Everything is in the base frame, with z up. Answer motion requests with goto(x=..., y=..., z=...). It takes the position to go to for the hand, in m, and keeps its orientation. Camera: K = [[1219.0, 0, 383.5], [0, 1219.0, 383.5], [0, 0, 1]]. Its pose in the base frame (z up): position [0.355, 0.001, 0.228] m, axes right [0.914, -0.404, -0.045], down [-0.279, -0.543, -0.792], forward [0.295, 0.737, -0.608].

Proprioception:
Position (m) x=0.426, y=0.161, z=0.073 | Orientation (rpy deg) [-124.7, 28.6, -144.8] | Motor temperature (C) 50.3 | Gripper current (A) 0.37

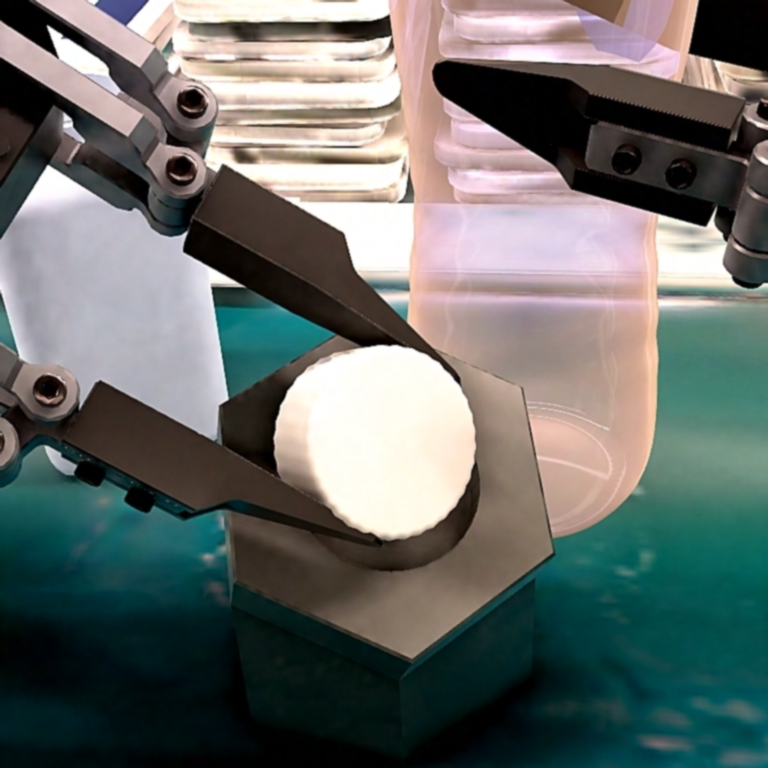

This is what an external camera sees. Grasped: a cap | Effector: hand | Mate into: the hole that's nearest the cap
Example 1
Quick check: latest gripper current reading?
0.37 A
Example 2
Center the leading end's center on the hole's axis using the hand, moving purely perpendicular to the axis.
goto(x=0.431, y=0.156, z=0.070)
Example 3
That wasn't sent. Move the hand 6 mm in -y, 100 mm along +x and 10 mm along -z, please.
goto(x=0.526, y=0.155, z=0.063)
